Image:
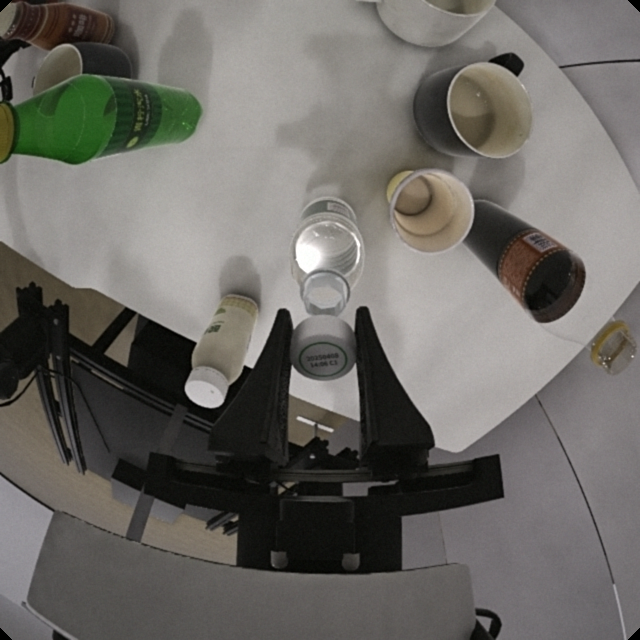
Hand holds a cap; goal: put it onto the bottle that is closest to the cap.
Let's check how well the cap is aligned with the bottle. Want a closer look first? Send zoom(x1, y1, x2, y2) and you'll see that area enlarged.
zoom(260, 270, 390, 400)
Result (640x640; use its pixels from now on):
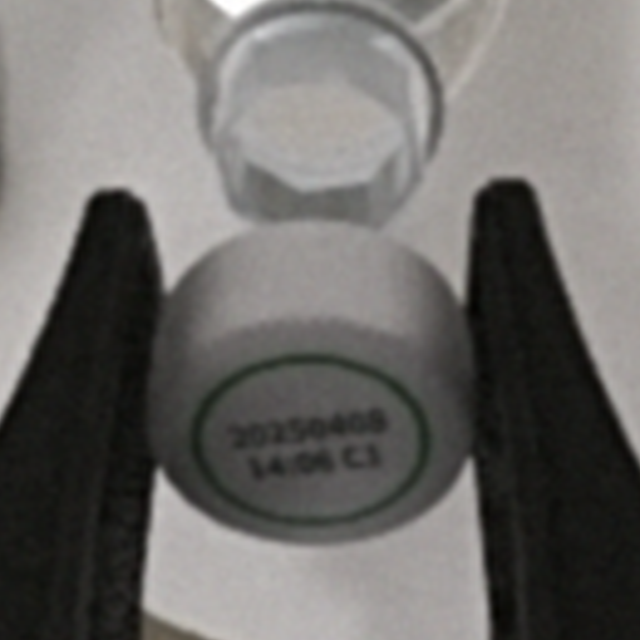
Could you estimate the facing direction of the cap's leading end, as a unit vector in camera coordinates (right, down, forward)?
[0.03, -0.60, 0.80]
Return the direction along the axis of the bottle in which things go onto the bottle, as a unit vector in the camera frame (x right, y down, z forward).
[0.03, -0.56, 0.83]
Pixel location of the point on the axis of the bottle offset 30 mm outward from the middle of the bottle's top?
[313, 317]
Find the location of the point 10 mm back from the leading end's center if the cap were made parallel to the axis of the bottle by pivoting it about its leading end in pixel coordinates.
[311, 409]
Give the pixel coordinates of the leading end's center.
[313, 344]
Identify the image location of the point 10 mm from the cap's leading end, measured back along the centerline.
[311, 413]
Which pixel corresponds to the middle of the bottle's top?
[318, 164]
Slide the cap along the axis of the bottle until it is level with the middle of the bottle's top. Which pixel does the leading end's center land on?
[319, 165]
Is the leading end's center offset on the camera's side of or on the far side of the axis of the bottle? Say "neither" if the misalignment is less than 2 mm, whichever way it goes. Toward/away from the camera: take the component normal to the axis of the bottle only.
neither
